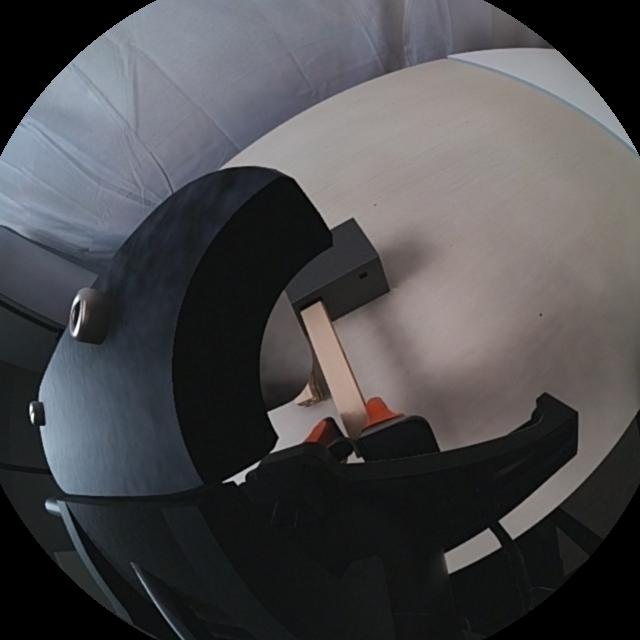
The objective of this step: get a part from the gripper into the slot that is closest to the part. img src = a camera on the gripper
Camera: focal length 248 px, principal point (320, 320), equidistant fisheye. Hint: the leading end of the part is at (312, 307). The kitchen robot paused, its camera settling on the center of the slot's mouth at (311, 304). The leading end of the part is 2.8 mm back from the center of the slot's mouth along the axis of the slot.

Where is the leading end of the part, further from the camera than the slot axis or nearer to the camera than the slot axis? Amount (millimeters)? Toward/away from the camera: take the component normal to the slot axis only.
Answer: Further, 0.2 mm
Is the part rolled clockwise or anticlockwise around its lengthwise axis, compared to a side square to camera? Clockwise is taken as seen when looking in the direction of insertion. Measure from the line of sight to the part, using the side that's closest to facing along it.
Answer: Anticlockwise
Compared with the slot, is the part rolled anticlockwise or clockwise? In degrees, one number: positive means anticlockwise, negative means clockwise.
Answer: 1
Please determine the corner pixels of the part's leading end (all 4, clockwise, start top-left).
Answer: (300, 311), (320, 300), (323, 303), (304, 314)
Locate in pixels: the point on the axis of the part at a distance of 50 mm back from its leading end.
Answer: (337, 370)
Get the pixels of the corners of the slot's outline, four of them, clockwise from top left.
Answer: (297, 308), (320, 295), (324, 300), (302, 312)
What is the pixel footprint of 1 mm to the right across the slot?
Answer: 1.4
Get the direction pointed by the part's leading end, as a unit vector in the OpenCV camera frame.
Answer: [-0.34, -0.84, 0.43]
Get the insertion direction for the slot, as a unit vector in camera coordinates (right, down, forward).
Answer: [-0.34, -0.83, 0.44]
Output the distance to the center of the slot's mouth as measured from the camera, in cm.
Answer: 18.0 cm
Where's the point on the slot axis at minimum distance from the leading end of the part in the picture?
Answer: (312, 307)
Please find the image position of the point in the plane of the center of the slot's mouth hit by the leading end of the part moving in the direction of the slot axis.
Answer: (310, 304)
